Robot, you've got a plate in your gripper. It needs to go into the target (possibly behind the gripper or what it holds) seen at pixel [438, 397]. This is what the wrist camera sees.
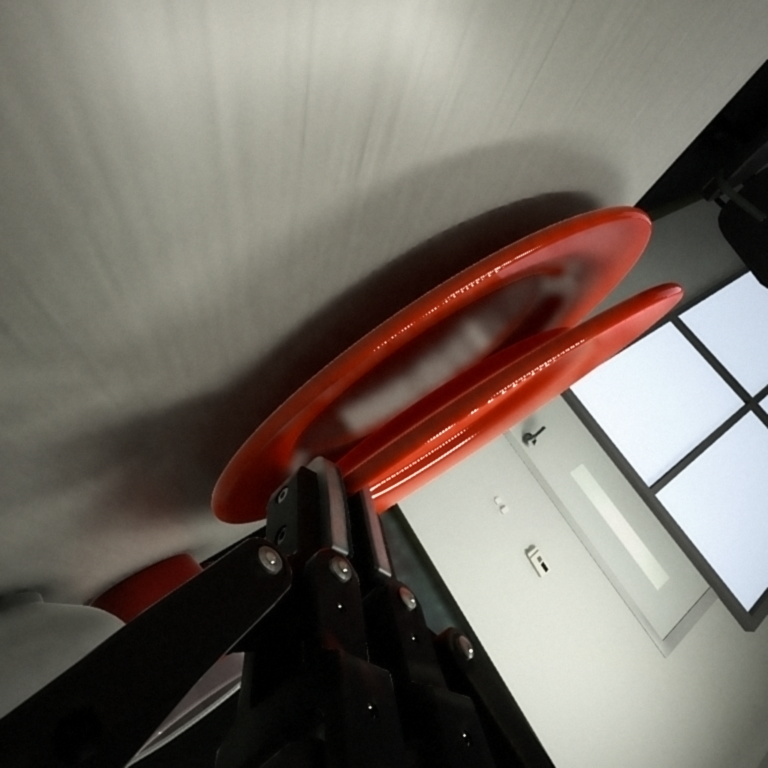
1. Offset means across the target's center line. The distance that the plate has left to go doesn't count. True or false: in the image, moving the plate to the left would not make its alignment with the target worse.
False
